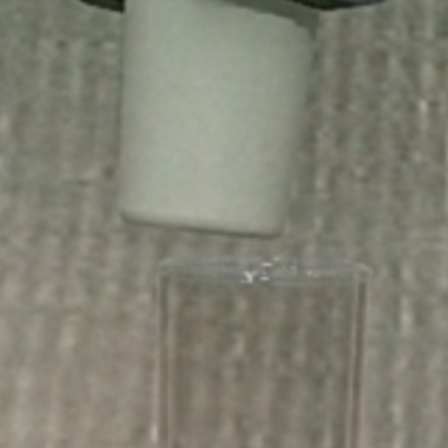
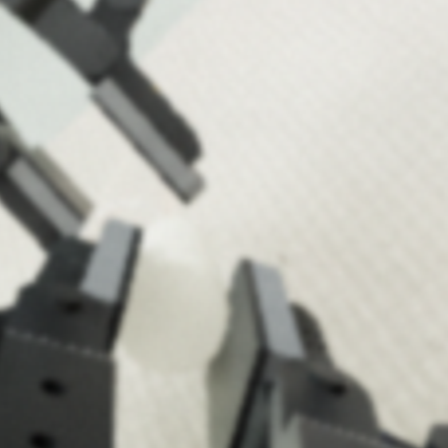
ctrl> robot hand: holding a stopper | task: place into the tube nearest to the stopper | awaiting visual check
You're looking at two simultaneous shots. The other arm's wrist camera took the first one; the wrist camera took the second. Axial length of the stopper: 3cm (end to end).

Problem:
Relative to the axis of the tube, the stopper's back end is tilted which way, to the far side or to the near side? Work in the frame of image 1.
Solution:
Far side
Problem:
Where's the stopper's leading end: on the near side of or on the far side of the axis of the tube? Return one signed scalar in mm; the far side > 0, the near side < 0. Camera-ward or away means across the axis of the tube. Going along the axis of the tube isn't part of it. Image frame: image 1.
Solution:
6.9
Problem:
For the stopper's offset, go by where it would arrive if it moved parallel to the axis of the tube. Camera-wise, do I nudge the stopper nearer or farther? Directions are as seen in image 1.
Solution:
nearer
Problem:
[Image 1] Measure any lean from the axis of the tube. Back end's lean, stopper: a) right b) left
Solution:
a
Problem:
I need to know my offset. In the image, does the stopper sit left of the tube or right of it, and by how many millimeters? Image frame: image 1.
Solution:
Left of it, 6.2 mm
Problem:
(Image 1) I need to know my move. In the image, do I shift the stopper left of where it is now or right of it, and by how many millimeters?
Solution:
Right of it, 6.2 mm
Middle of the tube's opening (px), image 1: (264, 263)
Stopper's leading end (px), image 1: (200, 232)
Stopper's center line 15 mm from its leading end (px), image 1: (216, 69)
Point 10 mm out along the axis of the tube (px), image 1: (267, 150)
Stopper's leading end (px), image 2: (174, 257)
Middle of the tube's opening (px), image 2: (127, 252)
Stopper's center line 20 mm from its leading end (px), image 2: (172, 295)
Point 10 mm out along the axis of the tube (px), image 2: (124, 263)
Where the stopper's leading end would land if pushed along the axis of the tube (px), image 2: (174, 255)
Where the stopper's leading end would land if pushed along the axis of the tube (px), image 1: (199, 256)
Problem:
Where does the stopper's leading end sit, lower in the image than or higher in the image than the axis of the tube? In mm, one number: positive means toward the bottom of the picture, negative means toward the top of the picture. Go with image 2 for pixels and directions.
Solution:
0.6
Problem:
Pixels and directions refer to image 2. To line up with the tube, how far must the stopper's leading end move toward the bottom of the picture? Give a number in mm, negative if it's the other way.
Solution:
-0.6
